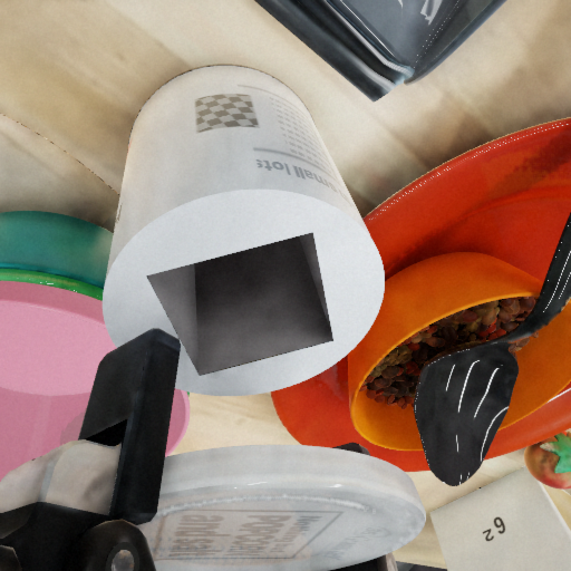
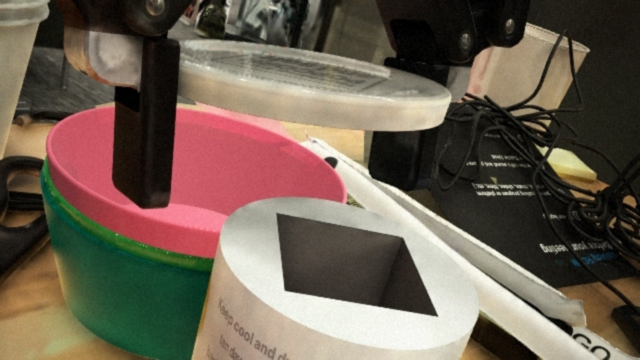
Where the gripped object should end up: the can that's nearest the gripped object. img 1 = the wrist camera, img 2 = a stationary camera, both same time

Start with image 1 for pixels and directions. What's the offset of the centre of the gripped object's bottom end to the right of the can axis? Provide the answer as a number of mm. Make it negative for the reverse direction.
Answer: -6.0

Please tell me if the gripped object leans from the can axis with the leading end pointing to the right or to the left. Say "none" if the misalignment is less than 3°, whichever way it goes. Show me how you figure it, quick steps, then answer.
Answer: Leading end at (254, 511)
10 mm back along its center line: (255, 557)
If it were straight, that would be at (259, 555)
The difference has a component of 4.8 px to the left
At about 4.48 px/mm, that's 4.8 / 4.48 = 1.1 mm
Its back end leans asin(1.1 / 10) = 6° that way, so its leading end points to the right
Answer: Right

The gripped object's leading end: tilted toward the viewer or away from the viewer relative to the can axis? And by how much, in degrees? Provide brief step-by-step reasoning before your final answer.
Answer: Leading end at (254, 511)
10 mm back along its center line: (255, 557)
If it were straight, that would be at (259, 555)
The difference has a component of 2.0 px away from the viewer
At about 1.67 px/mm, that's 2.0 / 1.67 = 1.2 mm
Its back end leans asin(1.2 / 10) = 7° that way, so its leading end points toward the viewer
Answer: Toward, 7°

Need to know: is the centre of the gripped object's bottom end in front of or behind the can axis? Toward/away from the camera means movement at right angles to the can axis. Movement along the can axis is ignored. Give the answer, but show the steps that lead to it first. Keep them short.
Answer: Image 1: leading end at (254, 511), can at (250, 311)
Image 2: leading end at (297, 92), can at (351, 260)
Let g be the gap along the axis, d the offset away from image 1's camera, and s the offset to the right in image 1
s ≈ -6.0 mm
In image 1 it looks 47.3 mm out along the axis: 0.7 g + 0.71 d + 0.02 s = 47.3
In image 2 it looks -27.5 mm across the axis (right is positive): -0.99 d + 0.16 s = -27.5
Solving: g = 40.6 mm, d = 26.8 mm
Answer: Behind
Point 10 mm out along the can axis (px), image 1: (254, 339)
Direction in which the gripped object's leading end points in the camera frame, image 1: [-0.06, -0.74, 0.66]
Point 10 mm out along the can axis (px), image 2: (362, 229)
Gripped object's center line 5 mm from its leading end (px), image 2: (299, 73)
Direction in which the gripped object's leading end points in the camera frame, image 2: [-0.16, 0.95, 0.28]
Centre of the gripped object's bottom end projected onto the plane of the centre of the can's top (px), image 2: (260, 225)
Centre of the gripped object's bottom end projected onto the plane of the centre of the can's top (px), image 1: (238, 377)
